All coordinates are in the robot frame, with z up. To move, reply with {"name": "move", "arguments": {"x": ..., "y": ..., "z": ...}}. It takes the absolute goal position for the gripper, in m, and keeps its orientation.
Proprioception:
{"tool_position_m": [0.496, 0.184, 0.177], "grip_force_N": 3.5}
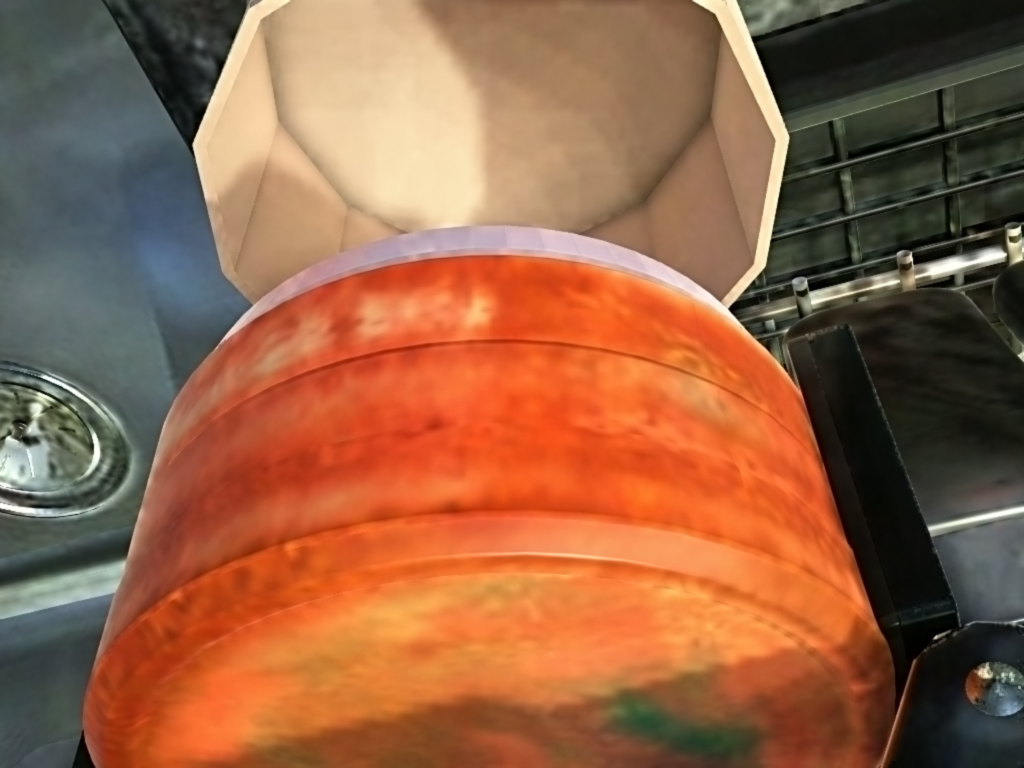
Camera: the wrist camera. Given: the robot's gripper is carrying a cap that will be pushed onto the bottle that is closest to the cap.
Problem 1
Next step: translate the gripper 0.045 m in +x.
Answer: {"name": "move", "arguments": {"x": 0.541, "y": 0.184, "z": 0.177}}

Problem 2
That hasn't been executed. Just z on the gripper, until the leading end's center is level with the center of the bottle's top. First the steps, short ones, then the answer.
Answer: Now at [0.496, 0.184, 0.177]
Move by [0.000, 0.000, -0.016]
x: 0.496 + 0.000 = 0.496
y: 0.184 + 0.000 = 0.184
z: 0.177 - 0.016 = 0.161
Final answer: {"name": "move", "arguments": {"x": 0.496, "y": 0.184, "z": 0.161}}
